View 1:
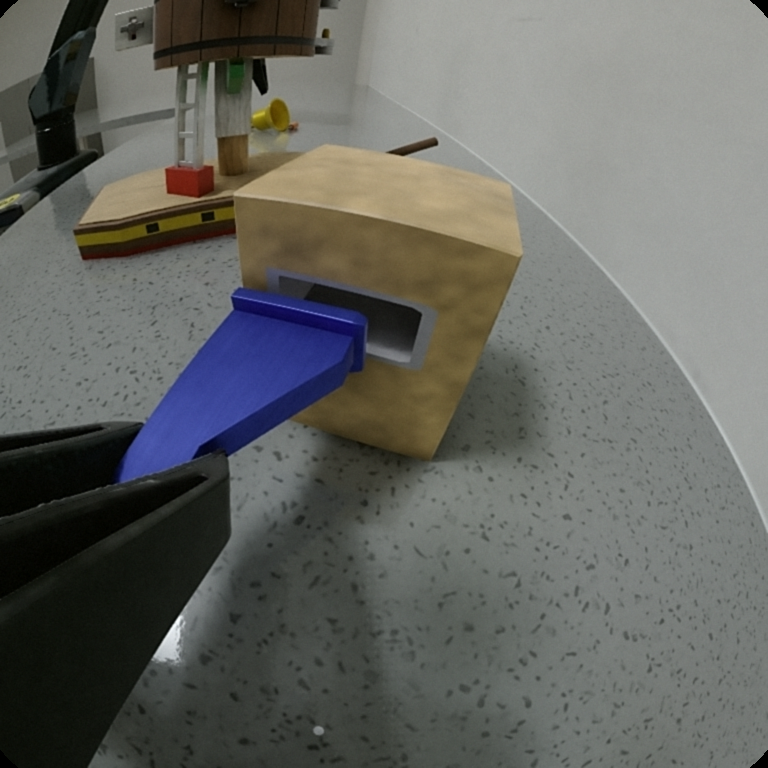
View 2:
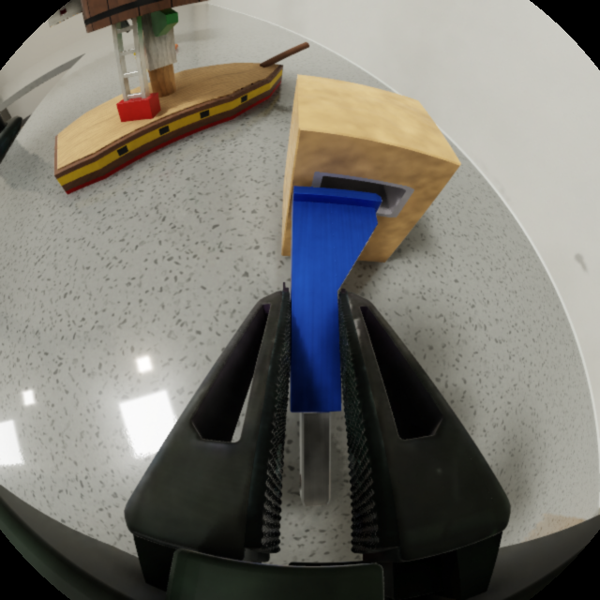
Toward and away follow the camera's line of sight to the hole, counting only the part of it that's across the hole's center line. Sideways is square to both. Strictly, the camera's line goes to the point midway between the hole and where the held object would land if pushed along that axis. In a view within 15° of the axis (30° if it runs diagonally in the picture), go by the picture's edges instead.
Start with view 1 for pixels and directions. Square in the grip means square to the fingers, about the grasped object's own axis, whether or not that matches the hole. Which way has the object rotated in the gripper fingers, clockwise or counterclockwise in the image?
Clockwise

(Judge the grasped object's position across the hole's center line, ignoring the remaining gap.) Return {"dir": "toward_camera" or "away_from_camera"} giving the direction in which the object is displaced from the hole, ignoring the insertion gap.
{"dir": "away_from_camera"}

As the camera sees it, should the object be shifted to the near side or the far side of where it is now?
the near side

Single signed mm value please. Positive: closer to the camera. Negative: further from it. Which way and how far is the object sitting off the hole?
-6.4

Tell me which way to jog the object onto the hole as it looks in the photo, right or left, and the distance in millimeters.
Right, 8.2 millimeters

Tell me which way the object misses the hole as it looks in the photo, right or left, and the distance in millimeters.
Left, 8.2 millimeters

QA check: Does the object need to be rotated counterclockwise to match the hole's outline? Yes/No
No

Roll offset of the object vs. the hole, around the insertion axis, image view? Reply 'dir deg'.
ccw 3

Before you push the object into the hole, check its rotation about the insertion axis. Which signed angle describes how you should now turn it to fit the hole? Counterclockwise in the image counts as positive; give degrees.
-3°
